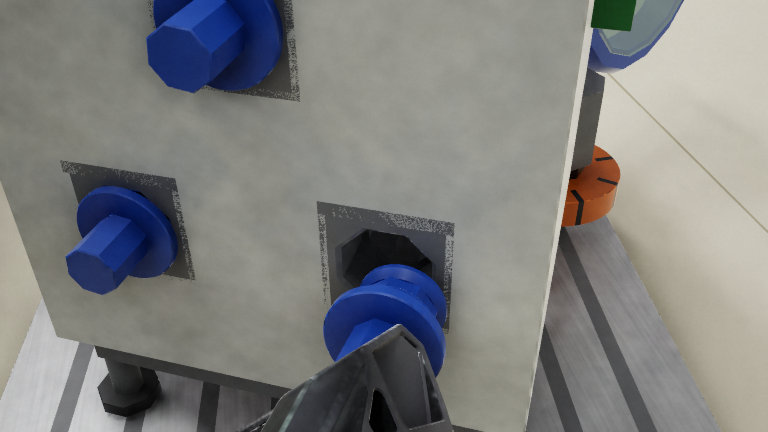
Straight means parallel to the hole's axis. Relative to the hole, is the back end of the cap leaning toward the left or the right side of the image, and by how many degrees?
Toward the left side, 3.3 degrees
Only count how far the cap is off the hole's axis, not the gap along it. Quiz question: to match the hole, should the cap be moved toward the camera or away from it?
Toward it
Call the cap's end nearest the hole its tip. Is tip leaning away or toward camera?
away
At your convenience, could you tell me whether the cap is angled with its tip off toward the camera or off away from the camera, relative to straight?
Away
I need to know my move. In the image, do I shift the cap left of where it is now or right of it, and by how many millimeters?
Left of it, 5.6 mm
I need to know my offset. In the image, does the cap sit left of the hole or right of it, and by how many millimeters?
Right of it, 5.6 mm
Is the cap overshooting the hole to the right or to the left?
right
